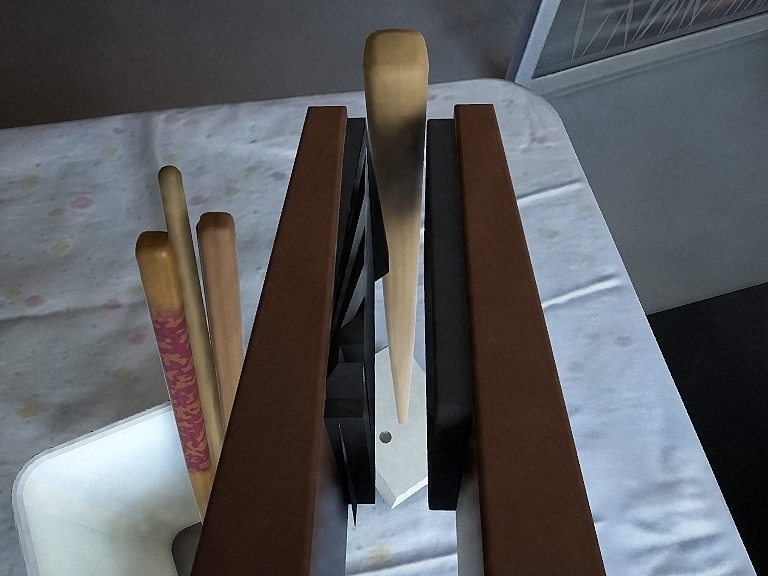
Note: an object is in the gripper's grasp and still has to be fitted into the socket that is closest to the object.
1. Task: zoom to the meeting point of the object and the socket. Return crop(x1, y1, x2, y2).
crop(350, 370, 450, 470)
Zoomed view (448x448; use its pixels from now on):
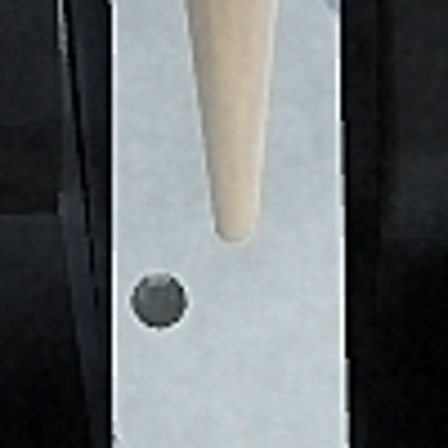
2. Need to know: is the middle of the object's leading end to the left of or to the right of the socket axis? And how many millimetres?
right, 7 mm
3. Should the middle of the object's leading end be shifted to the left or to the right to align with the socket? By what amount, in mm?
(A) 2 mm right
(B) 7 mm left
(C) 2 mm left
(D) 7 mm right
B
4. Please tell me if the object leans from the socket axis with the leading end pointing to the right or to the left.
right
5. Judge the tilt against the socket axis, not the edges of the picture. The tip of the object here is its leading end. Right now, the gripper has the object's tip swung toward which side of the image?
Right
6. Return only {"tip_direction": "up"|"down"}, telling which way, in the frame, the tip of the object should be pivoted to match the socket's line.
{"tip_direction": "down"}
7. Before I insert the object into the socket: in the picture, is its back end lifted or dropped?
Dropped
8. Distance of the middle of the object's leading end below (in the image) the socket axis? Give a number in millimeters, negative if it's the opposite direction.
-4
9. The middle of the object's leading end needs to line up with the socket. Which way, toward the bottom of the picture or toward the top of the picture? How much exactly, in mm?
down, 4 mm
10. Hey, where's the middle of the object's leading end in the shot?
(235, 225)
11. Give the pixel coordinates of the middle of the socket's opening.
(159, 301)
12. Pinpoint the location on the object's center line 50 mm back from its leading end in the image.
(234, 134)
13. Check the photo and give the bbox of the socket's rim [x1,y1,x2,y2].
[131, 273, 186, 328]
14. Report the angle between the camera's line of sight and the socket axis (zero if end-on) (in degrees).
14°
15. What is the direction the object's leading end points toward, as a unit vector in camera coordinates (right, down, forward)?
[0.03, 0.35, 0.94]
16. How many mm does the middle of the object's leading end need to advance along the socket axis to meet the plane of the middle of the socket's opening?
Can't tell exactly from nearly end-on: probably 0 to 29 mm. A look from the side would help.
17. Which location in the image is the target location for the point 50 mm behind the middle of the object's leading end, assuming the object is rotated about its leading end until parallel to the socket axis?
(290, 74)
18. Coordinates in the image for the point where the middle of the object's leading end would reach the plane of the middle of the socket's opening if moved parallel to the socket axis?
(219, 269)
